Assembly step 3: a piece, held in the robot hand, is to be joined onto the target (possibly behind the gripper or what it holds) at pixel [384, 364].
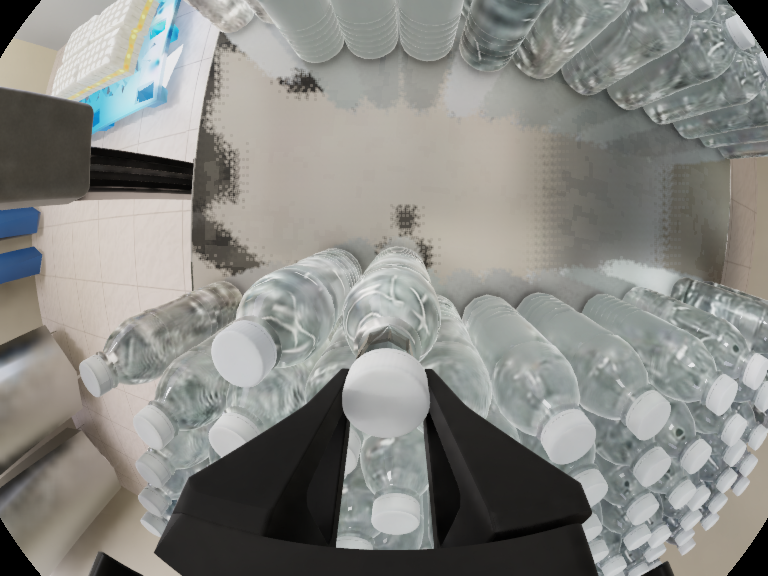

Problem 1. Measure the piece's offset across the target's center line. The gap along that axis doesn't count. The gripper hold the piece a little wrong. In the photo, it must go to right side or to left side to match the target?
Left side

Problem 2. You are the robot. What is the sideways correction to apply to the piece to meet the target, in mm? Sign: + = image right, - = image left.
-1.8 mm
